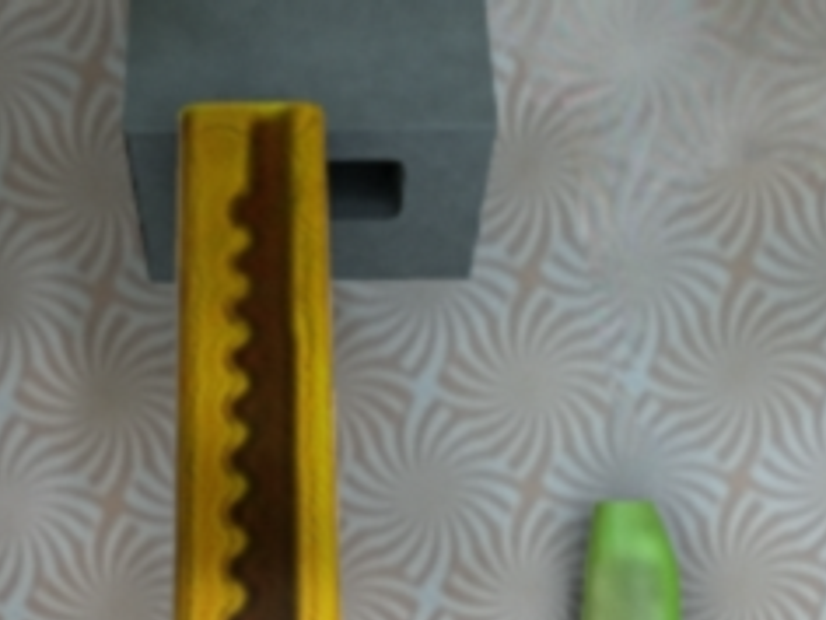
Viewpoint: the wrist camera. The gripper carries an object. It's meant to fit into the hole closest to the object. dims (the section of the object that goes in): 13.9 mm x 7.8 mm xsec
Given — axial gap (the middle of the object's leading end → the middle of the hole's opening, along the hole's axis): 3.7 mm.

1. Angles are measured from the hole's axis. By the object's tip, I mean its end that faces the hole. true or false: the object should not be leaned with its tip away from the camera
false

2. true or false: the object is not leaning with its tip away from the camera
true

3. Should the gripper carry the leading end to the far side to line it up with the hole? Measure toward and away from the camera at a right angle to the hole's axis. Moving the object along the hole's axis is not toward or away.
Yes

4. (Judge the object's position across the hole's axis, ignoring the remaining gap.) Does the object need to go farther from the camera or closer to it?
Farther from the camera, by 12.2 mm.

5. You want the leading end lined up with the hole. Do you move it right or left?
Right
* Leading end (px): (252, 126)
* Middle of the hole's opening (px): (335, 191)
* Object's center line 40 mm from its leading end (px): (256, 498)
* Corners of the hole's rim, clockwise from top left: (266, 160), (406, 159), (400, 219), (269, 221)
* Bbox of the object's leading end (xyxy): [177, 94, 324, 156]
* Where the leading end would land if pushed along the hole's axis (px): (252, 98)
